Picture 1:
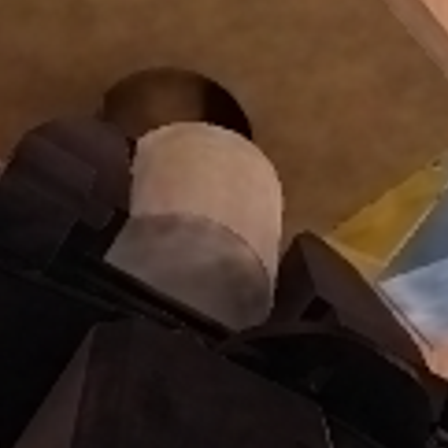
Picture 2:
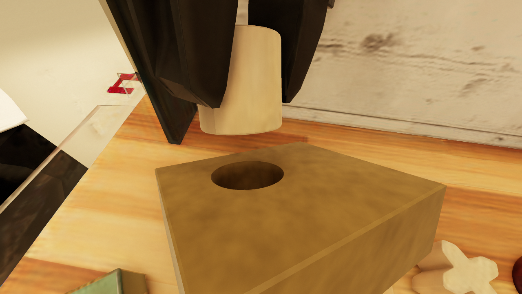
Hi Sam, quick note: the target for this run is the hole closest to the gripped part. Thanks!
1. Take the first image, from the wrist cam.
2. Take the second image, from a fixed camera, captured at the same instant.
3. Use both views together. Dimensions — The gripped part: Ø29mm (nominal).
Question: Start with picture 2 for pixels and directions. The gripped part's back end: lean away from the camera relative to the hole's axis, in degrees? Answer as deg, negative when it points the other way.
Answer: 0
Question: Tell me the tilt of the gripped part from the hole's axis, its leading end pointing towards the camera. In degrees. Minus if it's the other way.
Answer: 0
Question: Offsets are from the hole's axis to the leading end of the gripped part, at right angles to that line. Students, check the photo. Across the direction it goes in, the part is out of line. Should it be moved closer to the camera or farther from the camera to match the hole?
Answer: Farther
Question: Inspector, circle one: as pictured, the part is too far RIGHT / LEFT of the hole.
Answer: Left
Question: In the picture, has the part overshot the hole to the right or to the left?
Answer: It has overshot to the left.
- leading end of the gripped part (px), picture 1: (196, 196)
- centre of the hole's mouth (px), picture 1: (170, 143)
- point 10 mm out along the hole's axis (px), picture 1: (163, 167)
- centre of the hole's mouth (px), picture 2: (247, 173)
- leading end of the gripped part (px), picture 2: (241, 127)
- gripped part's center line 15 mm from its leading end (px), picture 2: (239, 84)
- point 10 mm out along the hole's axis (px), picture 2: (246, 150)
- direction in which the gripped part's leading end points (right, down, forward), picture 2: [0.04, 0.96, 0.26]
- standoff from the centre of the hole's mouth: 20.9 mm
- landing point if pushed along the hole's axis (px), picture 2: (244, 180)
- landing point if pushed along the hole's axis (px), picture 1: (208, 142)
